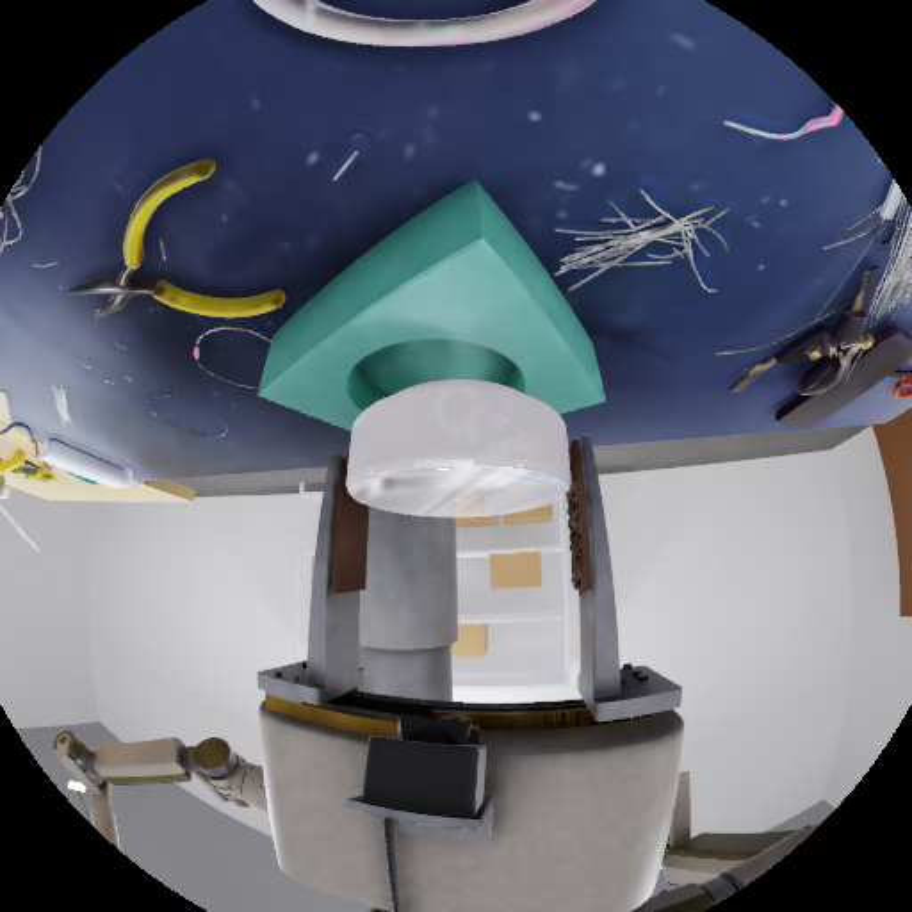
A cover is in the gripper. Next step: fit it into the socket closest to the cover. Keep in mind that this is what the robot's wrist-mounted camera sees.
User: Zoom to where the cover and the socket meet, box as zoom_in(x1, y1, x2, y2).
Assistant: zoom_in(260, 150, 670, 560)
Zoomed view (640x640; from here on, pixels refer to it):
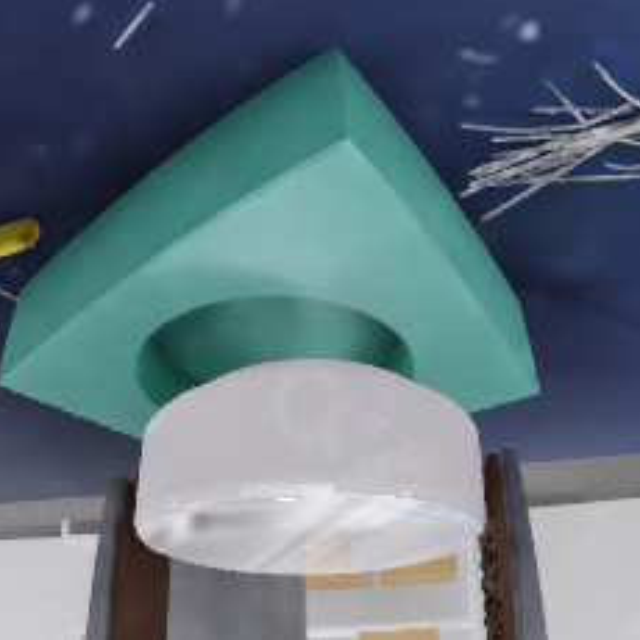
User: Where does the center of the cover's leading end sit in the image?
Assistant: (311, 426)
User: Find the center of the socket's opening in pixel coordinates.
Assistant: (274, 381)
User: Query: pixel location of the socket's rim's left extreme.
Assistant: (138, 385)
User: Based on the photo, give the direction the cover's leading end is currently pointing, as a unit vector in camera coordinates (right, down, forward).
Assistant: [0.00, -0.94, 0.34]
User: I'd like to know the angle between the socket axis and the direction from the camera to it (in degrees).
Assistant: 61
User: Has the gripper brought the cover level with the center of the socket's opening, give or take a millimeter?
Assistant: no
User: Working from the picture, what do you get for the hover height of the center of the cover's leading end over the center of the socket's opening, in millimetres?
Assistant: 22.1
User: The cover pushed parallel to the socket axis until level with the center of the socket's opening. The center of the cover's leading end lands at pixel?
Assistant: (309, 349)
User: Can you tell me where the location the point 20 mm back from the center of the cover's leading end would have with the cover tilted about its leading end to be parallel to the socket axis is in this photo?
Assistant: (313, 505)
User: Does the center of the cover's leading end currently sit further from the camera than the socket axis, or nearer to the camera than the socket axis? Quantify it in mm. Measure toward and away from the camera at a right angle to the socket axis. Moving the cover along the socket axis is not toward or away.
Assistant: 17.1 mm nearer
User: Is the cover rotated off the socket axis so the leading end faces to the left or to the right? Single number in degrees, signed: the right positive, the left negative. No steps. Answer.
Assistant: 1
